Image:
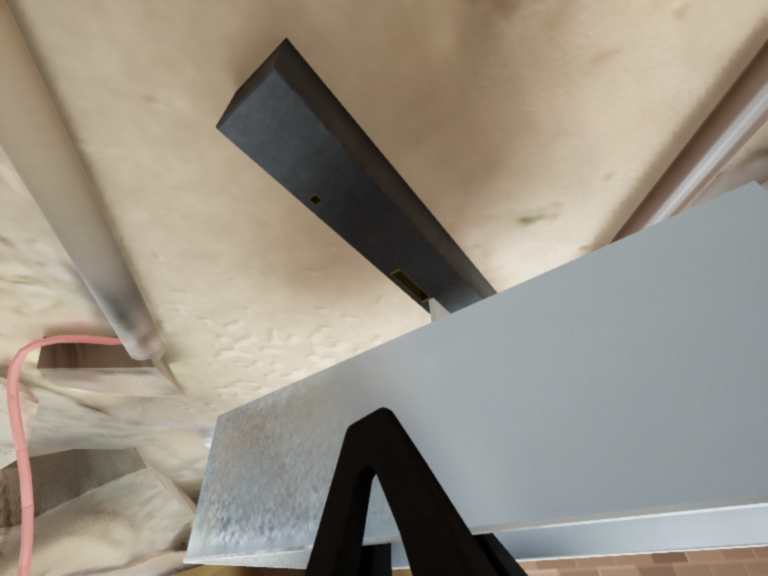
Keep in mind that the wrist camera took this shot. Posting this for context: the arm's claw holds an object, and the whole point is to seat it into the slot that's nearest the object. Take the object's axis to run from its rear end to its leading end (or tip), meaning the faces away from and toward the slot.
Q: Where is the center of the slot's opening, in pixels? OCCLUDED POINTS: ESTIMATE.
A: (411, 286)
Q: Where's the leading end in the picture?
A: (444, 310)
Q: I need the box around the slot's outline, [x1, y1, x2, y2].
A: [392, 270, 429, 301]
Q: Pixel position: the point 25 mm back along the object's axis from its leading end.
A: (452, 356)
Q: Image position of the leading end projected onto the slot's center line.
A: (414, 306)
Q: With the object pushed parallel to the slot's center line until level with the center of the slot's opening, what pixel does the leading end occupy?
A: (440, 291)
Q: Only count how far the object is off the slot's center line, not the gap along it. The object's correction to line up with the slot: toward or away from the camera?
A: Toward
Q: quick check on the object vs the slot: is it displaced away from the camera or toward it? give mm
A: away from the camera, 7 mm
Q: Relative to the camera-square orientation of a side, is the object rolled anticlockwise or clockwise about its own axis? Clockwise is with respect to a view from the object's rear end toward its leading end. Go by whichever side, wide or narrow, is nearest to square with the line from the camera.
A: anticlockwise
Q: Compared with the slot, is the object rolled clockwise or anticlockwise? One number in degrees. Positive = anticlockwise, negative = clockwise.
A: 0
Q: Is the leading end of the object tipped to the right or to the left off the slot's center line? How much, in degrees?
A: right, 1°
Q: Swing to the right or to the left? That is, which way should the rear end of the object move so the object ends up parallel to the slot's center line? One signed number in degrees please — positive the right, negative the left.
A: 1
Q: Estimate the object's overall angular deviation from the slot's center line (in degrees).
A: 1°
